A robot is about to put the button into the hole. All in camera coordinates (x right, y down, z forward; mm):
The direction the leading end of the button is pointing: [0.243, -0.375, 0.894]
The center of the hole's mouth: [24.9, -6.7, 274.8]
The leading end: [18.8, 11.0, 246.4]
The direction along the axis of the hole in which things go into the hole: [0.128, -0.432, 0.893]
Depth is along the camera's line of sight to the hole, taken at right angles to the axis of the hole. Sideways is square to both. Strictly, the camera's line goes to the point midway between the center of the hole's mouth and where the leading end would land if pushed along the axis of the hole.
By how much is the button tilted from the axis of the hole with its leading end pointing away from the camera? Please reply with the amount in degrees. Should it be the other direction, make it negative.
+3
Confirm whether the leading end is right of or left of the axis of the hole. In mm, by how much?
2 mm left
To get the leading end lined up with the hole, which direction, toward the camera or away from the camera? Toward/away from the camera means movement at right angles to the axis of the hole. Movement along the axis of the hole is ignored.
Toward
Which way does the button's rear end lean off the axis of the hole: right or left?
Left
